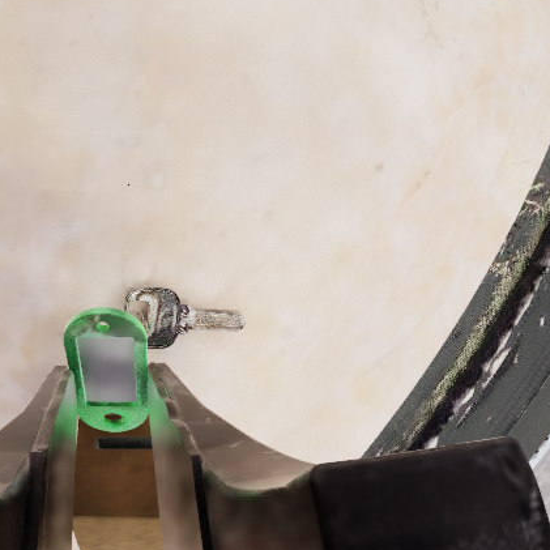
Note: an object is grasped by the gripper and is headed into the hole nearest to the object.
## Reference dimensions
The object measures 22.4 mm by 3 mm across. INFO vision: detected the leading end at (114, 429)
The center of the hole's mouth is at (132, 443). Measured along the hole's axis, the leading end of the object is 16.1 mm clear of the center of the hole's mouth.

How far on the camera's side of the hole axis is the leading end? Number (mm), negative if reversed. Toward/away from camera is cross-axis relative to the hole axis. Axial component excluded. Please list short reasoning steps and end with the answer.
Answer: Leading end at (114, 429), hole at (132, 443)
Gap along the axis ≈ 16.1 mm
Pushed straight in, it lands at (117, 454)
Its miss has a component of 9.9 px closer to the camera
Scale that way ≈ 2.48 px/mm
Offset = 9.9 / 2.48 = 4.0 mm
So: +4.0
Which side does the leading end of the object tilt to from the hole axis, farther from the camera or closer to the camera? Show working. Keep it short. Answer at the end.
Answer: If it were straight, the object would be seen about 33° from end-on
It's seen about 37° from end-on
Its back end leans 37 - 33 = 4° farther from the camera, so its leading end points closer to the camera
So: Closer
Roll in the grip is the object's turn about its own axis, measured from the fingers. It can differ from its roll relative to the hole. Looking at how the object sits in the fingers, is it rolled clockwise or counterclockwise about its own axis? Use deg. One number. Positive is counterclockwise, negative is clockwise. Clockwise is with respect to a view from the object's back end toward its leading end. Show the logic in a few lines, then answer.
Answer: Across its leading end, its midline runs from (98, 428) to (130, 429)
Square in the fingers, that would run from (97, 430) to (130, 428)
So it's rolled about 7° clockwise
So: -7
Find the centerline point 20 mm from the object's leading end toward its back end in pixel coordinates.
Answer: (110, 387)
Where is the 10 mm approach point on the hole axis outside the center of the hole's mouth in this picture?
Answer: (131, 427)
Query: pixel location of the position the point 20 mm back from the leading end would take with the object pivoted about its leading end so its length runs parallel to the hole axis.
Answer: (109, 391)
